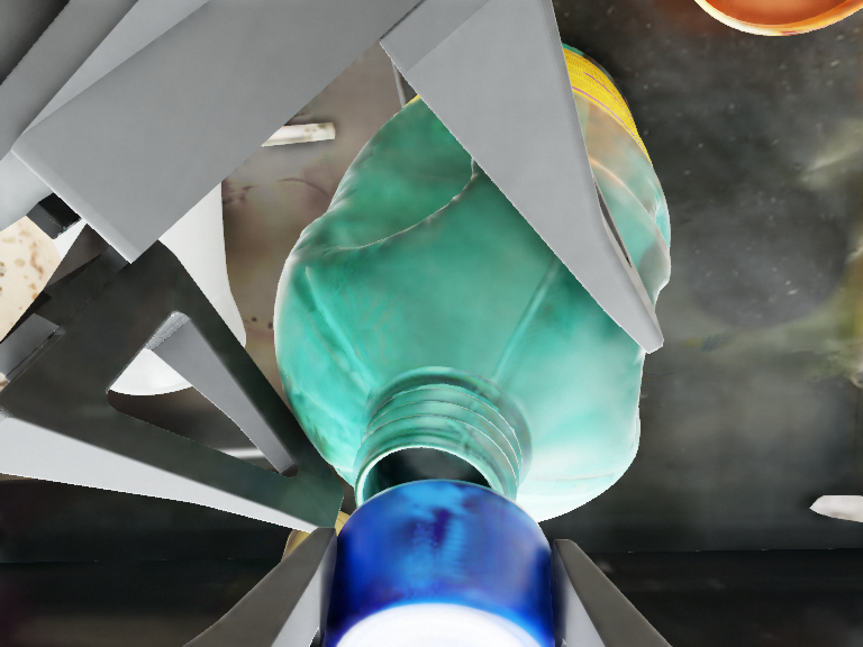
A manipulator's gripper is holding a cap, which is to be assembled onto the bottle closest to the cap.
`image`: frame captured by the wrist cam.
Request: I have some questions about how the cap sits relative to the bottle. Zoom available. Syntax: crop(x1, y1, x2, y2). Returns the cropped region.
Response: crop(290, 327, 610, 647)
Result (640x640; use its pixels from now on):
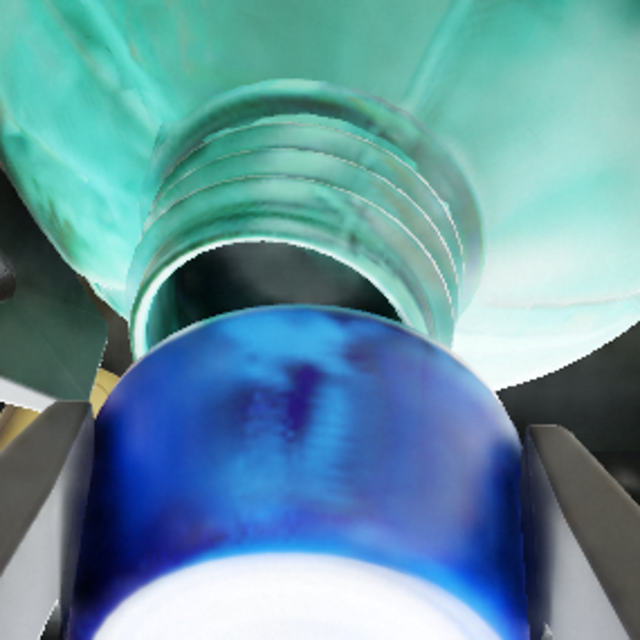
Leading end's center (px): (304, 464)
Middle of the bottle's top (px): (276, 358)
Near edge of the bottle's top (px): (304, 235)
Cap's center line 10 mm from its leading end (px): (300, 568)
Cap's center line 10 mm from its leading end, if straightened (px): (283, 561)
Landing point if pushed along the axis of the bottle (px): (326, 365)
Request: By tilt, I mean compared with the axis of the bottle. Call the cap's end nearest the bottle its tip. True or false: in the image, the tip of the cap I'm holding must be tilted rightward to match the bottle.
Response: True
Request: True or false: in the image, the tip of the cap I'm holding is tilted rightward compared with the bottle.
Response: False
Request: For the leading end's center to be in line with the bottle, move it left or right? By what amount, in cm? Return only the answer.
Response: 0.44 cm left
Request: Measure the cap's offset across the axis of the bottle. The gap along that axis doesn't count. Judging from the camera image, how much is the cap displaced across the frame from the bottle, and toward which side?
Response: 4.4 mm toward the right
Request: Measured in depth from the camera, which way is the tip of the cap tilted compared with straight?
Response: Toward the camera
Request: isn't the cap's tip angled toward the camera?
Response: yes
